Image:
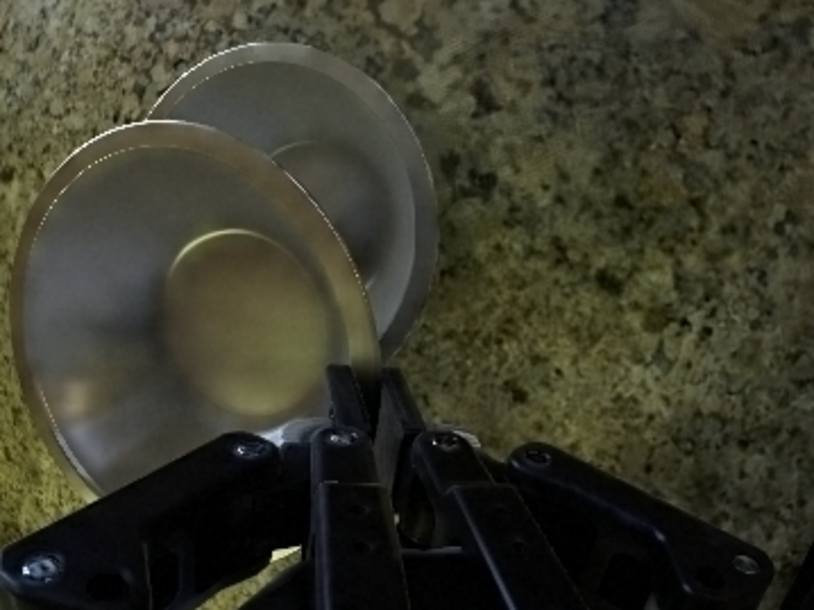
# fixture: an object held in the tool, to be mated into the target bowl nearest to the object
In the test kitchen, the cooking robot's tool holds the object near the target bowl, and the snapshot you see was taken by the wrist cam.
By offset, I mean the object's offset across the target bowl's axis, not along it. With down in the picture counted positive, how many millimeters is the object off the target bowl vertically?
35 mm

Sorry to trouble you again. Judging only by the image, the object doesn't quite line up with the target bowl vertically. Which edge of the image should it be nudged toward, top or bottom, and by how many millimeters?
Top, 35 mm

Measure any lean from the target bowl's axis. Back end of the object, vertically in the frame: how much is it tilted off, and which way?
2°, down

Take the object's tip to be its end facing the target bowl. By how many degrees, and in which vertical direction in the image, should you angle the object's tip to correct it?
2° down
